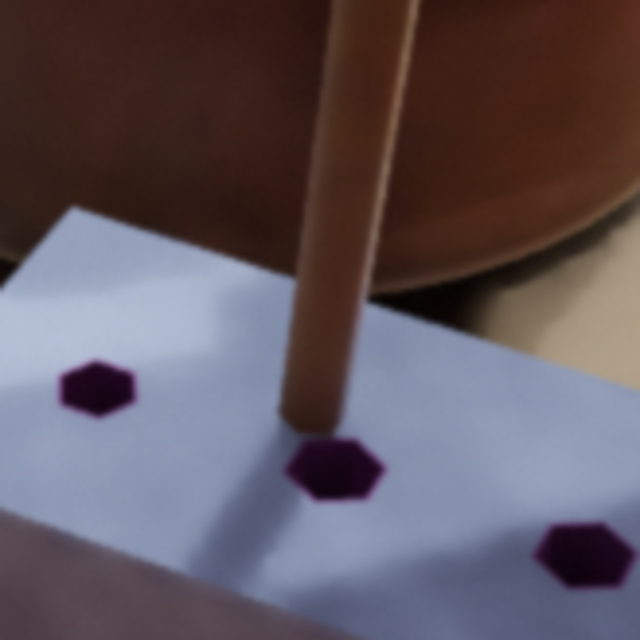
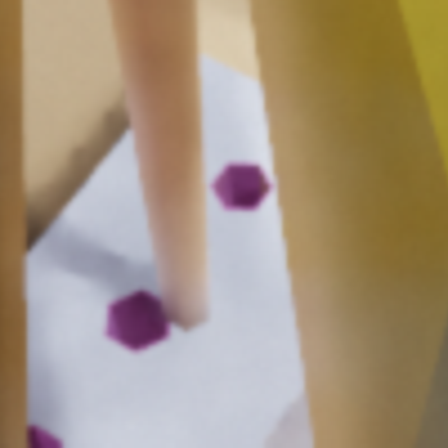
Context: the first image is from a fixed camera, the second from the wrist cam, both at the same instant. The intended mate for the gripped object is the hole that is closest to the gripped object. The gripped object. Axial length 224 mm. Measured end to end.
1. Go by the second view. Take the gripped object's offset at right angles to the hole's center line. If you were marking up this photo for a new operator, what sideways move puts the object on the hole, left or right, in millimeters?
Left, 4.9 mm

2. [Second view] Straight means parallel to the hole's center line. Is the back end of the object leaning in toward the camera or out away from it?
toward

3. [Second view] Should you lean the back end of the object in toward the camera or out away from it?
away

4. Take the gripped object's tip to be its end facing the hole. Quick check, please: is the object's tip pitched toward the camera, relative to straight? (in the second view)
No
